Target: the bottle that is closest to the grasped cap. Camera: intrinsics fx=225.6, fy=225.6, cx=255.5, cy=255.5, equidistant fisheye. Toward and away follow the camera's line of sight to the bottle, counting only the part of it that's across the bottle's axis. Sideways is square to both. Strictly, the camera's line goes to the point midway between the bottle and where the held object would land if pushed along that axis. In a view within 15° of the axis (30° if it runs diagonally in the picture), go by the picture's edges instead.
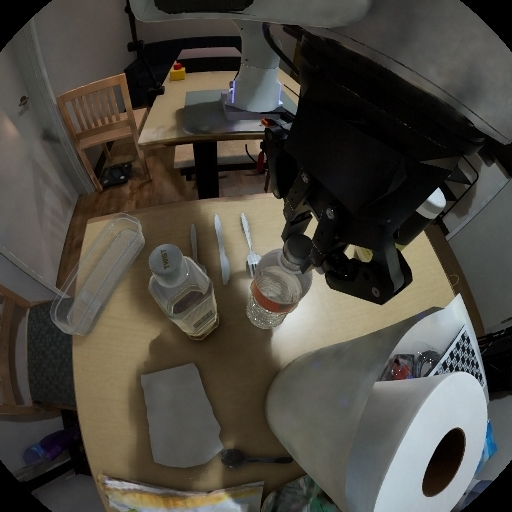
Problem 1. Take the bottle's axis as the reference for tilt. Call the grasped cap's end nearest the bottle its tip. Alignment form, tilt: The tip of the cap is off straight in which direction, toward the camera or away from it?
The tip is off straight by 9° away from the camera.
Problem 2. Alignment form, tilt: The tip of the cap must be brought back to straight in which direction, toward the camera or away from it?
The tip must be brought back 9° toward the camera.
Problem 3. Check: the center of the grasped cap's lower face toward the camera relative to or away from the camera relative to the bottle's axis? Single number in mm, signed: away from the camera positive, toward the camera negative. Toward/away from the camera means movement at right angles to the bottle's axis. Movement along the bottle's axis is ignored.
+3.0
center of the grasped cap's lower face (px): [298, 251]
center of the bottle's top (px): [295, 254]
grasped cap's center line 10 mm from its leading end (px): [300, 246]
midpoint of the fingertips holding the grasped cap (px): [299, 251]
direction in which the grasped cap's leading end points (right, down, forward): [-0.03, 0.36, 0.93]
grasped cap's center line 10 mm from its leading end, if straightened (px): [301, 245]
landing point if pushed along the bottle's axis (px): [297, 252]
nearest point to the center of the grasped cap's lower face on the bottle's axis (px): [296, 253]
